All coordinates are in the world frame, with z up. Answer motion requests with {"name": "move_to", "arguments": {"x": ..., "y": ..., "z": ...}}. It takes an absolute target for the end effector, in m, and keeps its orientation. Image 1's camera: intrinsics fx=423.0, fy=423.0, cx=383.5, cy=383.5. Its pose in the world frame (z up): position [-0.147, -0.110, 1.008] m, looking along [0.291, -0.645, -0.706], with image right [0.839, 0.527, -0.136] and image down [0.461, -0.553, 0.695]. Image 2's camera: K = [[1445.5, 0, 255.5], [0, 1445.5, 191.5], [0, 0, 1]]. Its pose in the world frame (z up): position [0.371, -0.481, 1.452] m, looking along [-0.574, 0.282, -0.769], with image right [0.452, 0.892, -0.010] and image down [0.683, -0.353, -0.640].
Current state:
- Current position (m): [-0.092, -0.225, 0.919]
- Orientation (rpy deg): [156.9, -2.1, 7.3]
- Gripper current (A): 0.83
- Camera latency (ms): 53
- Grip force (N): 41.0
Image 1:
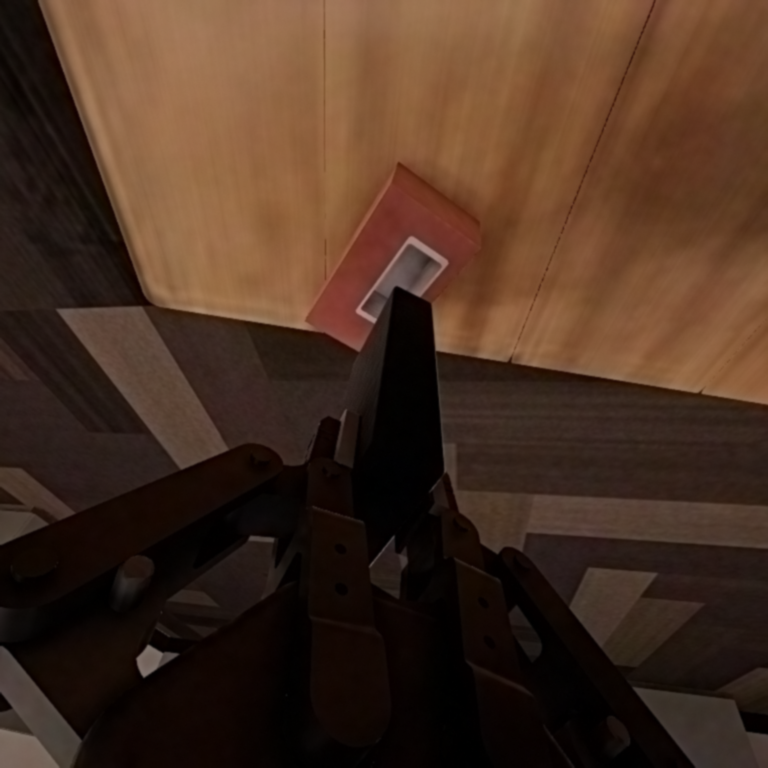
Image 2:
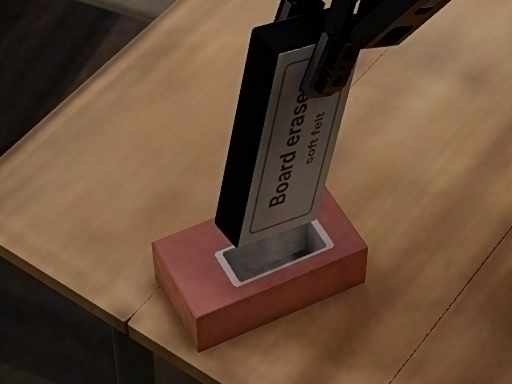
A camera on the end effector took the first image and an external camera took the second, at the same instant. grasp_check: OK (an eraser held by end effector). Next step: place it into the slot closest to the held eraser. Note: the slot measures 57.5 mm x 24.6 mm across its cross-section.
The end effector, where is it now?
[-0.092, -0.225, 0.919]
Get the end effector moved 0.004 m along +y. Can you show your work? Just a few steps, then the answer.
Now at [-0.092, -0.225, 0.919]
Move by [0.000, 0.004, 0.000]
x: -0.092 + 0.000 = -0.092
y: -0.225 + 0.004 = -0.221
z: 0.919 + 0.000 = 0.919
Final answer: {"name": "move_to", "arguments": {"x": -0.092, "y": -0.221, "z": 0.919}}
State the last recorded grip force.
41.0 N
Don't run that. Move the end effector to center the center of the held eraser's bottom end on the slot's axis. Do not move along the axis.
{"name": "move_to", "arguments": {"x": -0.097, "y": -0.217, "z": 0.919}}
